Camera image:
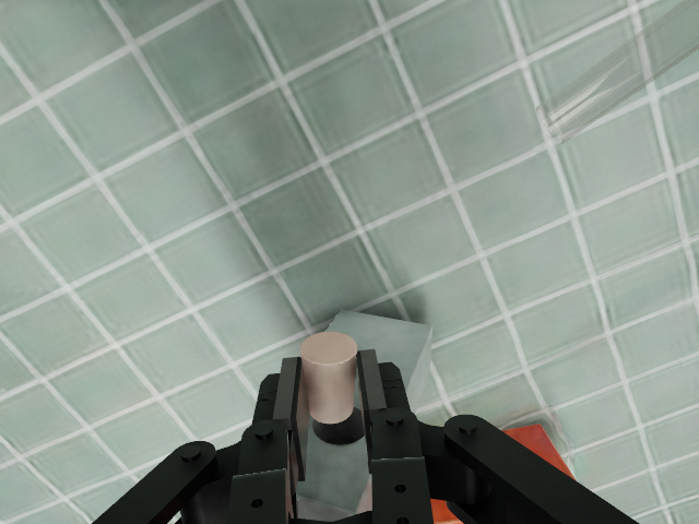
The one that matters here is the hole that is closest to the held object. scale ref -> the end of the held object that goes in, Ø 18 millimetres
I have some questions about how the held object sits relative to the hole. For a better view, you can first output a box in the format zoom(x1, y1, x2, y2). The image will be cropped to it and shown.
zoom(210, 314, 420, 524)
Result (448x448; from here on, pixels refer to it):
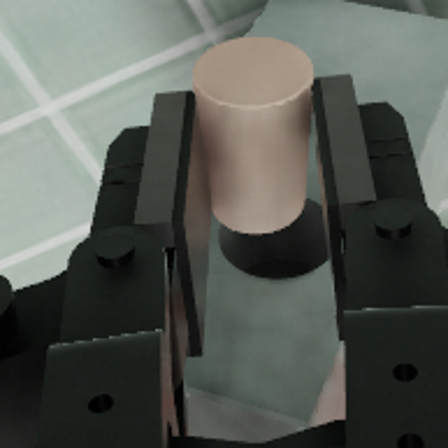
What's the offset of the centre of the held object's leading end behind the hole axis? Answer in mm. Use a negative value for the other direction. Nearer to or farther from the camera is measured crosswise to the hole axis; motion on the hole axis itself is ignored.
-7.1
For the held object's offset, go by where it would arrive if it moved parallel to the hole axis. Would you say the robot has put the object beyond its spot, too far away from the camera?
No
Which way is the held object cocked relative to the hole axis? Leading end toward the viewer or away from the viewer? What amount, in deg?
Away, 1 degree
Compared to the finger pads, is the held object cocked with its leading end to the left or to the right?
Left
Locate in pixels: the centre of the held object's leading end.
(257, 201)
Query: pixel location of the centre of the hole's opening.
(278, 234)
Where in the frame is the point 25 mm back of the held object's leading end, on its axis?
(253, 80)
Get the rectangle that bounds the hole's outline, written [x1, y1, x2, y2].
[218, 193, 338, 279]
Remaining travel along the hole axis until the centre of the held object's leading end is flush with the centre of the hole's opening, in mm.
13.9 mm
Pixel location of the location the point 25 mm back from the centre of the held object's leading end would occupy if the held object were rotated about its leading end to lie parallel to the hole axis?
(253, 78)
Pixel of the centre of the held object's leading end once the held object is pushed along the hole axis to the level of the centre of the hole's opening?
(259, 264)
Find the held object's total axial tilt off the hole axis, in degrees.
1 degree
